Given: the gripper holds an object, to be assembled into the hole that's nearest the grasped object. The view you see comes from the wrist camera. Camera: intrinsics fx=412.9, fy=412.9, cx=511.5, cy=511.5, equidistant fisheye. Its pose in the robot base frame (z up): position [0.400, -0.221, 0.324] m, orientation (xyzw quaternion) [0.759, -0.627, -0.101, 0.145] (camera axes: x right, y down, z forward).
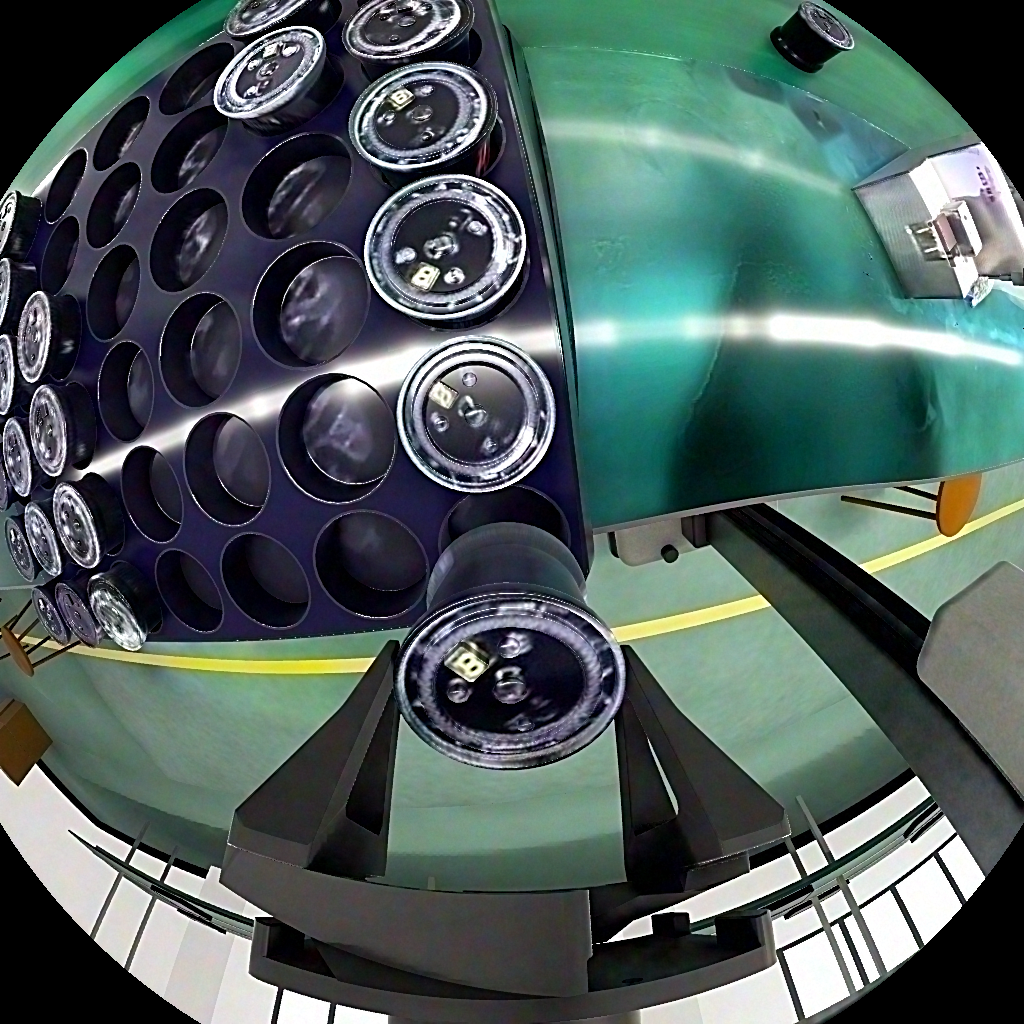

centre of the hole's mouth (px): (504, 545)
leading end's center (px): (506, 595)
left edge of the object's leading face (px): (430, 596)
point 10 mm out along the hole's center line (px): (504, 553)
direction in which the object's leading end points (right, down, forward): [-0.03, -0.24, 0.97]
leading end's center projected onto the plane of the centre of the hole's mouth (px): (505, 545)
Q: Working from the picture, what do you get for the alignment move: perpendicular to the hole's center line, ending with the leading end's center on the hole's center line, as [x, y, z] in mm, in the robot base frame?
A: [-0.5, 0.3, 0.0]
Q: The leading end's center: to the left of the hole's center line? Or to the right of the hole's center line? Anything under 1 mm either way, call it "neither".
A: neither
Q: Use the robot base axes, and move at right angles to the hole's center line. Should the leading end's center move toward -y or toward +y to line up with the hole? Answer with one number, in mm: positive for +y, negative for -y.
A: +0.3
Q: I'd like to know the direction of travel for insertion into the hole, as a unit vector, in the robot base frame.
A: [0.00, 0.00, -1.00]
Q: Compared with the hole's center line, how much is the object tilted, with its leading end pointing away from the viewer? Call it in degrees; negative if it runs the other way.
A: +6
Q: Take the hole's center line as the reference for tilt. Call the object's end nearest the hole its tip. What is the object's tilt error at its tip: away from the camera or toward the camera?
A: The tip is off by 6° away from the camera.
